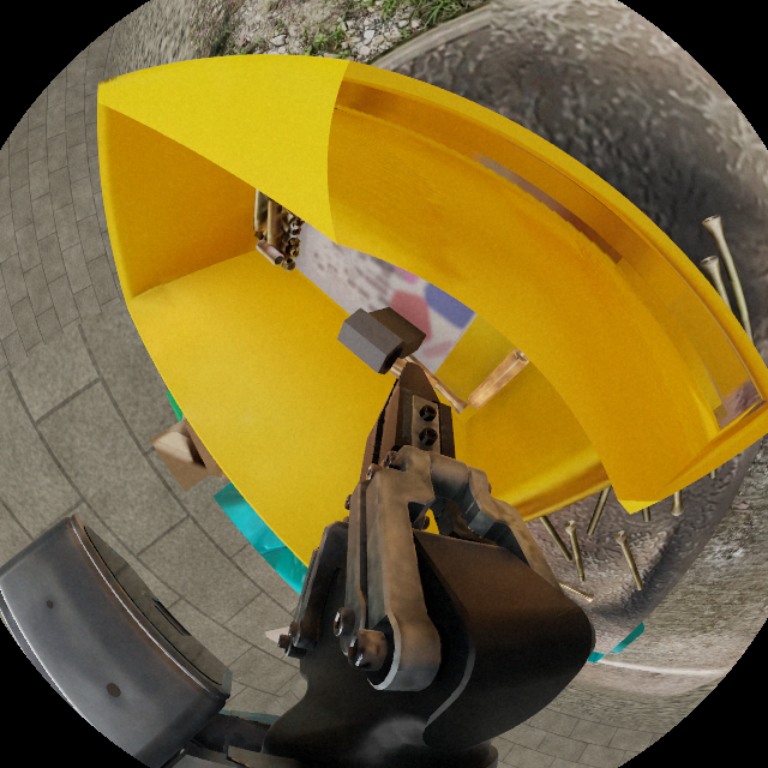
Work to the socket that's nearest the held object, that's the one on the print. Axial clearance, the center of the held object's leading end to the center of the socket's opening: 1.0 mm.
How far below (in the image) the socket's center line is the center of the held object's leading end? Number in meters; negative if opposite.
+0.0023

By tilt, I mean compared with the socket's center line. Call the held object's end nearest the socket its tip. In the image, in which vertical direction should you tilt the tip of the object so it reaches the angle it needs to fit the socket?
Up

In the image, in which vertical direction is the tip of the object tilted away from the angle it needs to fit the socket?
Down

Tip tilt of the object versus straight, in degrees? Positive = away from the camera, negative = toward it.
-12.1°

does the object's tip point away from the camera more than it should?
no

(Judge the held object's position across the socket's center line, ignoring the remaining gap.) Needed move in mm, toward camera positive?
3.4 mm

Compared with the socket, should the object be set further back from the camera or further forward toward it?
Further forward

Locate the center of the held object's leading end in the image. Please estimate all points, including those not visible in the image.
[393, 365]

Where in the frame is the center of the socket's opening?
[393, 358]

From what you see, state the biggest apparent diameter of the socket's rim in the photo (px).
28 px

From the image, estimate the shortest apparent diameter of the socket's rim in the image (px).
8 px

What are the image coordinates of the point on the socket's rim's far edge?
[396, 360]

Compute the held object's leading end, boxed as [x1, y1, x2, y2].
[388, 357, 398, 373]

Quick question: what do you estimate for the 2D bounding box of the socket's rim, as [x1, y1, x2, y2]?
[384, 347, 402, 369]

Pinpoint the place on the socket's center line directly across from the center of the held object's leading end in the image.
[395, 359]

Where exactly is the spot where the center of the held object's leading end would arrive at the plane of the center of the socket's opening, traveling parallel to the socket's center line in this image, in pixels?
[391, 363]

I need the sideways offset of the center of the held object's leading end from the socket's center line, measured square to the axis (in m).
0.0041 m
